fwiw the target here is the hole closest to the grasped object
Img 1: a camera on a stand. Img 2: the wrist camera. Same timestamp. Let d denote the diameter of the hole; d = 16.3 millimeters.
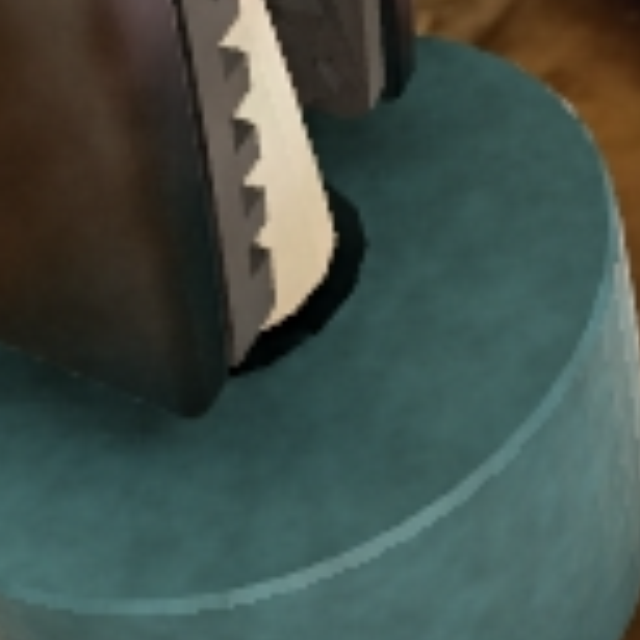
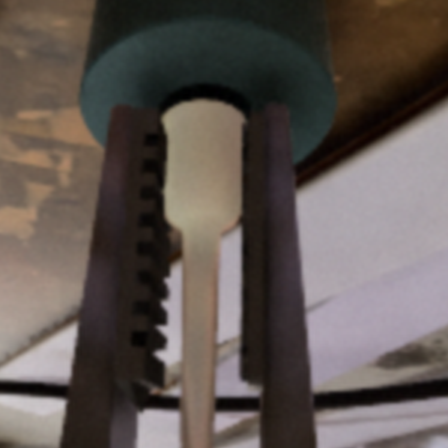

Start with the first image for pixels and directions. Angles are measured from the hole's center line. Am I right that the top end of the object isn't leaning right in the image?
No

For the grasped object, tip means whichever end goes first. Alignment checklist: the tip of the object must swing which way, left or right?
right

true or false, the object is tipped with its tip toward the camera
false
